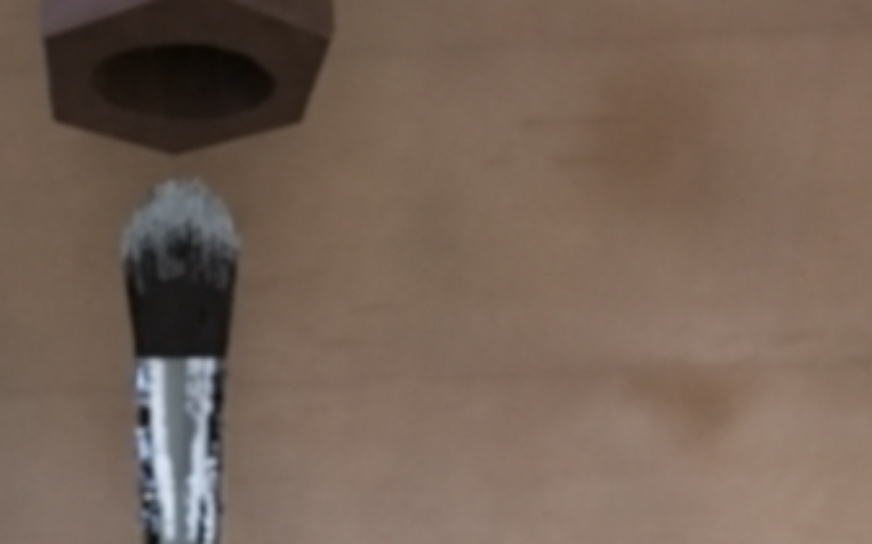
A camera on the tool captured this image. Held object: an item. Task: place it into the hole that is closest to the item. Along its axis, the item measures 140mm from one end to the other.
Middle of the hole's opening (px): (182, 83)
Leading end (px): (178, 177)
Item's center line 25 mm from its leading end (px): (180, 467)
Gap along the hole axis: 8 mm
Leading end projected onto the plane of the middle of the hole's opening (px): (177, 83)
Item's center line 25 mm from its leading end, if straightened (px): (183, 466)

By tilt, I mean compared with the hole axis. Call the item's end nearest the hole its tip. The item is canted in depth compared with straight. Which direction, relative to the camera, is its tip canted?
Toward the camera

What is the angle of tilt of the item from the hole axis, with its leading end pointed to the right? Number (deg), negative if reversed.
1

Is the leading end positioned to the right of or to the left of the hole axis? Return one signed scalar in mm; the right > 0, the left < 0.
0

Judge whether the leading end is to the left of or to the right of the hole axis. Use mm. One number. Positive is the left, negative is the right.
0
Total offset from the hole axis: 0 mm
